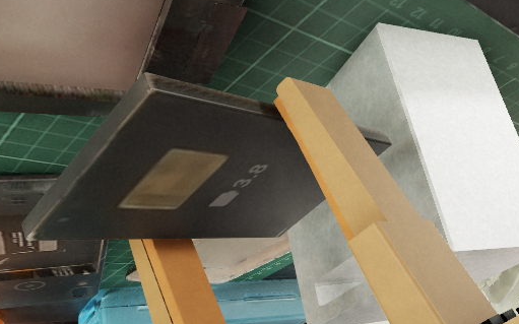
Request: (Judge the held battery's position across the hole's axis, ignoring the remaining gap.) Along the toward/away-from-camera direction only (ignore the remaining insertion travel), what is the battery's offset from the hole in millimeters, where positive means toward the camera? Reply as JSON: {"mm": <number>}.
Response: {"mm": 16.3}
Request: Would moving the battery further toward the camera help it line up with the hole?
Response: No
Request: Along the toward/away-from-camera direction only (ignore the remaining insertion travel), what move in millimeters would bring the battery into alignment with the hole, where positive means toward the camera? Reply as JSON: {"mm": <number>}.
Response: {"mm": -16.3}
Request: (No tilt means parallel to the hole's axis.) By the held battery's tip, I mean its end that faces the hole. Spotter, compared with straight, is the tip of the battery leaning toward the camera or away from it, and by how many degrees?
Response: Away from the camera, 22°
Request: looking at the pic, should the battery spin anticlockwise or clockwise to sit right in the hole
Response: clockwise
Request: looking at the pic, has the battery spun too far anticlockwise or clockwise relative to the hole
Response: anticlockwise
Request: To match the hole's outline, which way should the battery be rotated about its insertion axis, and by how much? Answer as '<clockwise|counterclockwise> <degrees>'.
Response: clockwise 9
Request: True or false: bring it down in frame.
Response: True
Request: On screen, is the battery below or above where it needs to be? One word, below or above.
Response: above
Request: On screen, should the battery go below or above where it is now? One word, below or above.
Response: below
